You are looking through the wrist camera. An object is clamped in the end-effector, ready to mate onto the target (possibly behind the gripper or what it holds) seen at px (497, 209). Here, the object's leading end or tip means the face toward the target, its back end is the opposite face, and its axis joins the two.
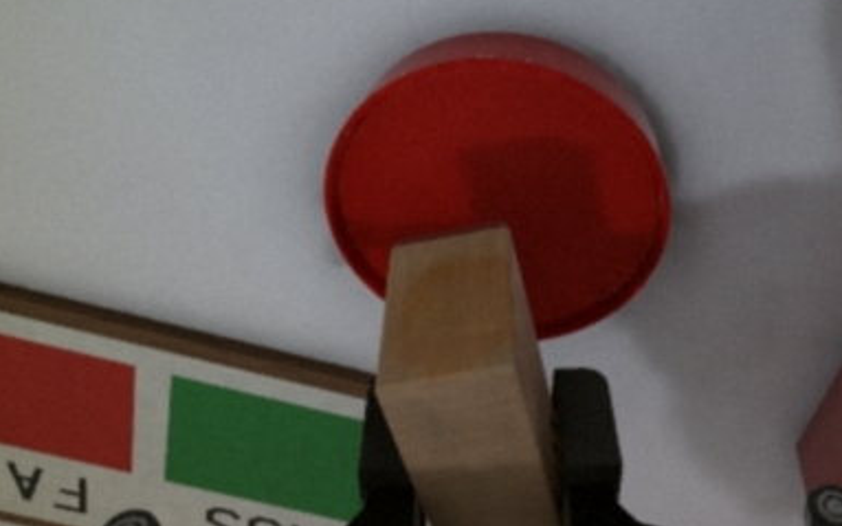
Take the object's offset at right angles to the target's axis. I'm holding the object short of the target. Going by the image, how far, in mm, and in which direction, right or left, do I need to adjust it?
1 mm, left
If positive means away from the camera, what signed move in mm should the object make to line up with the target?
-4 mm
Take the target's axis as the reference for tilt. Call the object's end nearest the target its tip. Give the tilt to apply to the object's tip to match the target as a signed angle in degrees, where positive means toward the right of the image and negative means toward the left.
+7°
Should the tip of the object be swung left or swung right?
It should be swung right.
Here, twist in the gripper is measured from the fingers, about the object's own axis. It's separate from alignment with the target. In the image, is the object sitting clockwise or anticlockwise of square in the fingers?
anticlockwise
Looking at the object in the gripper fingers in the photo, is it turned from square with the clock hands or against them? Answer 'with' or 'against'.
against
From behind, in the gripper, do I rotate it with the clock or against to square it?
with
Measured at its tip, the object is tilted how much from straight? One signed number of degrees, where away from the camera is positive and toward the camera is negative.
+2°
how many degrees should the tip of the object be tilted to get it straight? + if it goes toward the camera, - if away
+2°
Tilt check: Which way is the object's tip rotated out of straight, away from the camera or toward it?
The tip is rotated 2° away from the camera.
